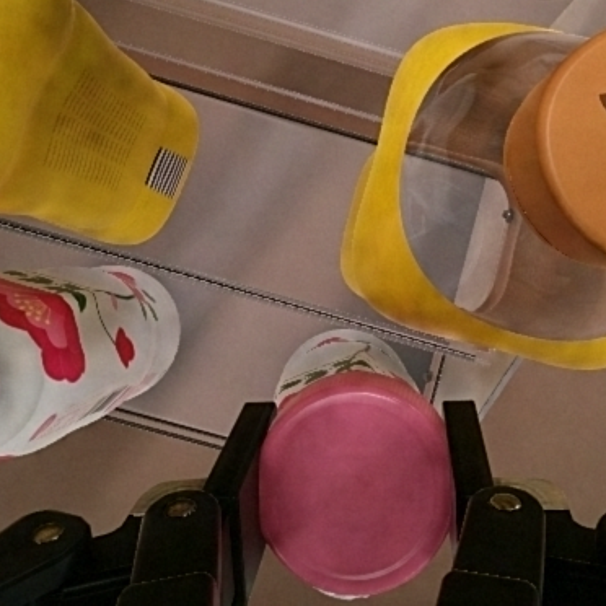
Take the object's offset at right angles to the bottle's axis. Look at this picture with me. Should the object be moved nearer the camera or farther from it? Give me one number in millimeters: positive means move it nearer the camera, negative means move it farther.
-22.1 mm
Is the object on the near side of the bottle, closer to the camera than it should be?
Yes
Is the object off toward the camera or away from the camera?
toward the camera
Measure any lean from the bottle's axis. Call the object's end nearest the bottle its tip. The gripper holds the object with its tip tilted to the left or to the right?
The tip is tilted to the right.
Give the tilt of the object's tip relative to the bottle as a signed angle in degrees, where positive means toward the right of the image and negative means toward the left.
+6°
